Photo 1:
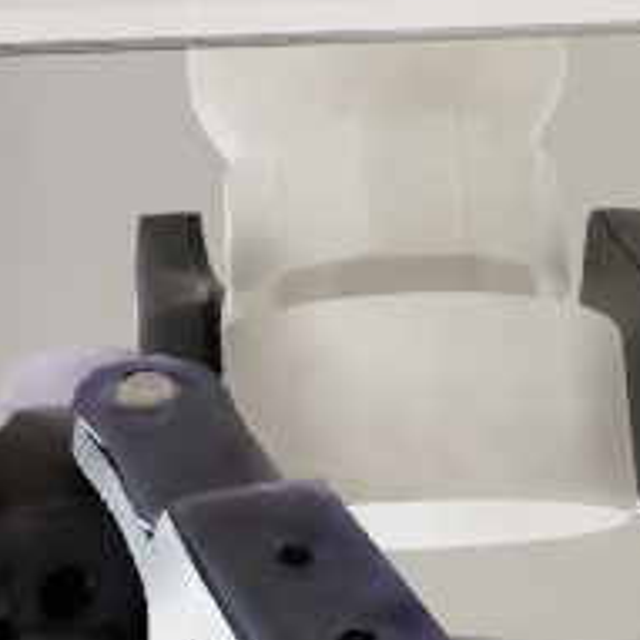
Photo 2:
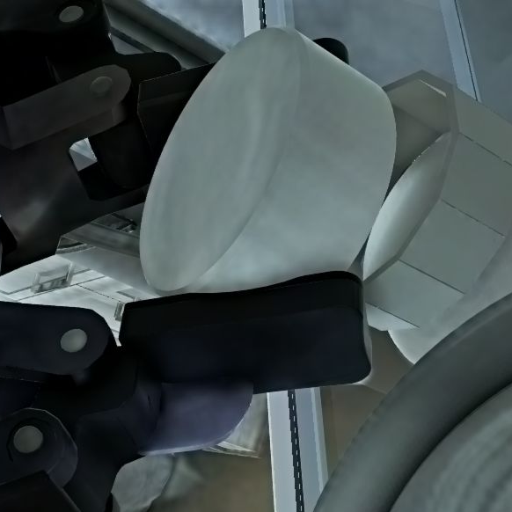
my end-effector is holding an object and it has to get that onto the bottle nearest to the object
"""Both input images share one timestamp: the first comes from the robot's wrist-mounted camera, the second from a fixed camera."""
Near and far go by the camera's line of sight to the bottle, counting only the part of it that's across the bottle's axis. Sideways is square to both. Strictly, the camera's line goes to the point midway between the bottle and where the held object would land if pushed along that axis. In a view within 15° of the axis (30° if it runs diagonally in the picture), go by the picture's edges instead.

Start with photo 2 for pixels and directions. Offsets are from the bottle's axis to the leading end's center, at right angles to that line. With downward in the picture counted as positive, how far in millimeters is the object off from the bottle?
+8.1 mm
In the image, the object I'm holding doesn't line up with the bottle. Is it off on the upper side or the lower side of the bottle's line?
lower
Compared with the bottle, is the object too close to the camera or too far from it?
Too far
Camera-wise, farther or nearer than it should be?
Farther
